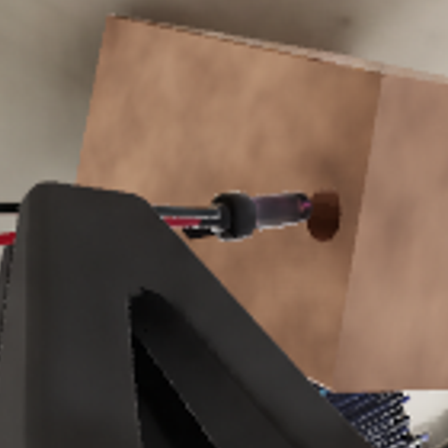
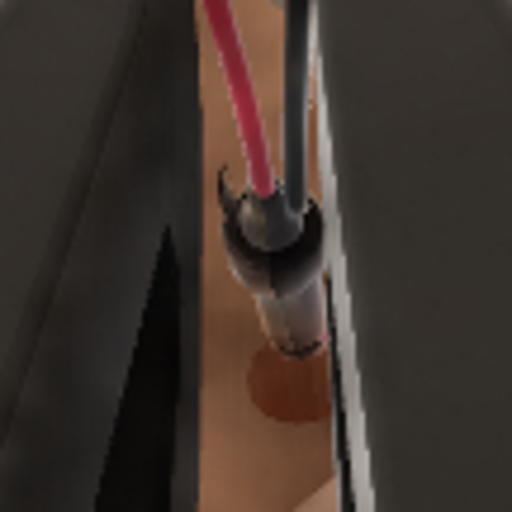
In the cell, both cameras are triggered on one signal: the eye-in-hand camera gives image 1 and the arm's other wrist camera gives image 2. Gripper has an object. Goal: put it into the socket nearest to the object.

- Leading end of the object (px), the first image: (304, 206)
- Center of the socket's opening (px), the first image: (324, 213)
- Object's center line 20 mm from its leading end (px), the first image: (190, 219)
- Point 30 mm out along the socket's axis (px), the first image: (131, 197)
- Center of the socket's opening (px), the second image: (306, 375)
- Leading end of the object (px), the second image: (300, 336)
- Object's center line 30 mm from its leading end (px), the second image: (241, 68)
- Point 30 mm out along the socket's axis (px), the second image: (246, 36)
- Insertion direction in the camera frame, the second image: [0.10, 0.67, 0.74]
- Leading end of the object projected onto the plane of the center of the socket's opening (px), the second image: (305, 363)
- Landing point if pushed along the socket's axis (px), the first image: (321, 207)
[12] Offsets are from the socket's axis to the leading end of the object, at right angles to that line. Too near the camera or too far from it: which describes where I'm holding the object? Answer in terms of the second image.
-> Too far from it.
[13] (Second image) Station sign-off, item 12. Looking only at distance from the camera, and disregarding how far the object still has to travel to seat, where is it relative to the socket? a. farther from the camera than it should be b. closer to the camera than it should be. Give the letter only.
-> a
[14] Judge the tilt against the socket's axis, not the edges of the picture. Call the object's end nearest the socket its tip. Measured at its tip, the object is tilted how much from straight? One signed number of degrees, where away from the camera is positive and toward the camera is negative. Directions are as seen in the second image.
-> +10°
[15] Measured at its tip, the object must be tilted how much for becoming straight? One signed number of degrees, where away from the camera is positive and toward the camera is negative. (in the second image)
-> -10°
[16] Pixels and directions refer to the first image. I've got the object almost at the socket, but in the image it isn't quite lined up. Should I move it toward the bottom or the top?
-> bottom
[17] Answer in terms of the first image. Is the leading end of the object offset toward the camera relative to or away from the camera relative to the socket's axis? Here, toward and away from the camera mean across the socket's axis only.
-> Away
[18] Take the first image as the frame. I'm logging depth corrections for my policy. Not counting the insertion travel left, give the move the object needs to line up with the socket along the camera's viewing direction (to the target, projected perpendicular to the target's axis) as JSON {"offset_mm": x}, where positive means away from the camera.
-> {"offset_mm": -0.6}
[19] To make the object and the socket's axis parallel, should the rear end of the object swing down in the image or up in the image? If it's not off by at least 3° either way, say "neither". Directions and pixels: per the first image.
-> Up
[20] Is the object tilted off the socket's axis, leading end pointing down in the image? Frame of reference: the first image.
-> No
